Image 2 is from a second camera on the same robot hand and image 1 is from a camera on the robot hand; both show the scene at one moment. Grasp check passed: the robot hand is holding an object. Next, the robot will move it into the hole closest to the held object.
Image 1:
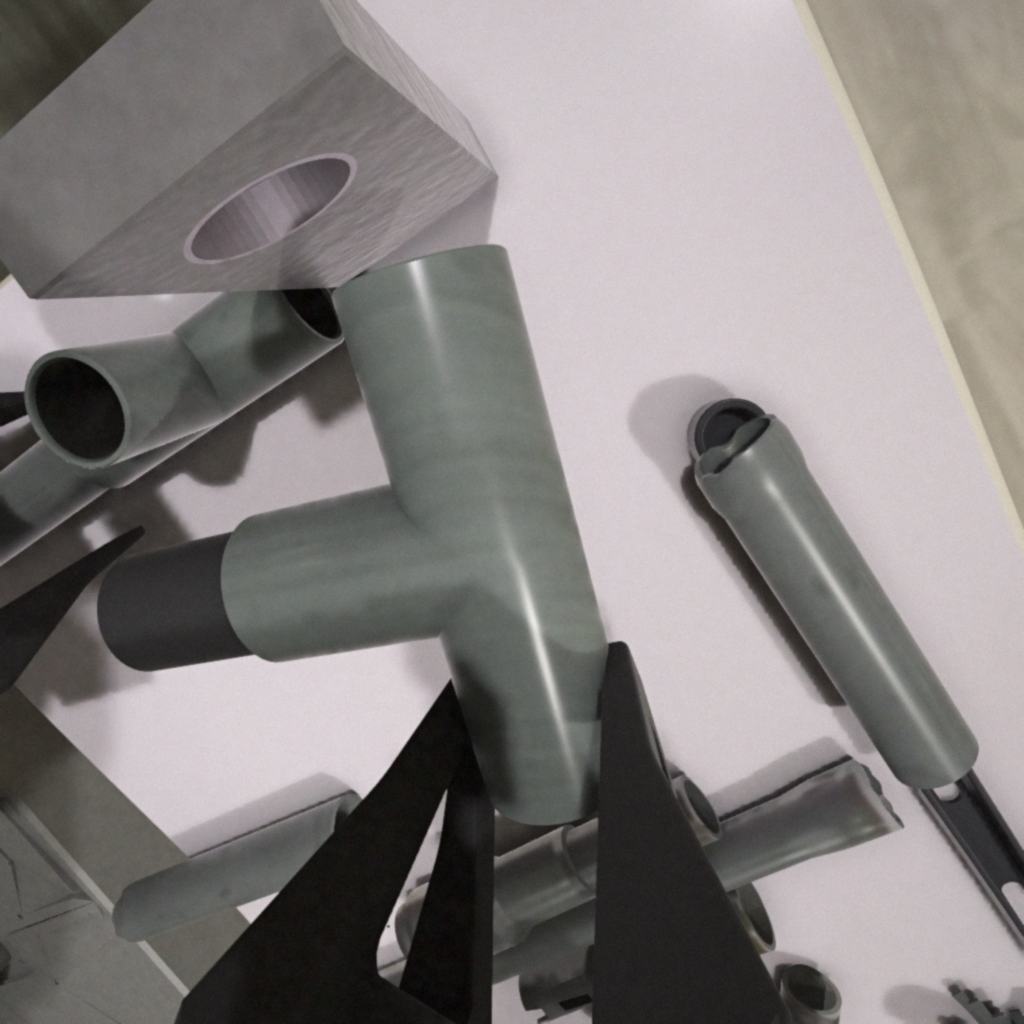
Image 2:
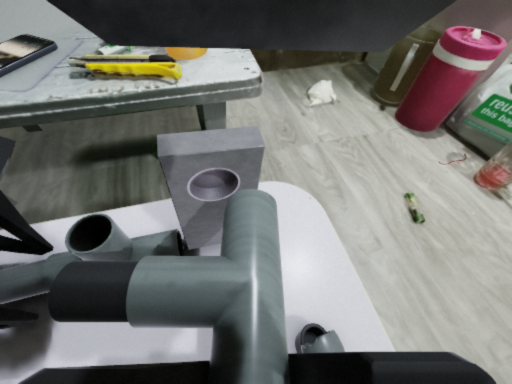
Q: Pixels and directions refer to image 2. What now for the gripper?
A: Swing the object's back end 14 degrees right and 6 degrees away from the camera, pivoting on its leading end. Move the object 19.8 mm left and 2.4 mm away from the camera. Then slide it straight in.
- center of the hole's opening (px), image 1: (273, 211)
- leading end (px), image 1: (419, 271)
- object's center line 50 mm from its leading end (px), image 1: (495, 538)
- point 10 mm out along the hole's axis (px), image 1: (304, 262)
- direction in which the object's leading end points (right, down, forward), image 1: [-0.26, -0.94, -0.22]
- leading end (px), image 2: (251, 205)
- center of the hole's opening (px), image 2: (214, 185)
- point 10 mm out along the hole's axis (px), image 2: (216, 197)
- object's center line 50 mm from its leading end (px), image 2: (250, 288)
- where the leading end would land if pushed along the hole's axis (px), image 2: (242, 176)
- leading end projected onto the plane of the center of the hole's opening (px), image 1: (345, 144)
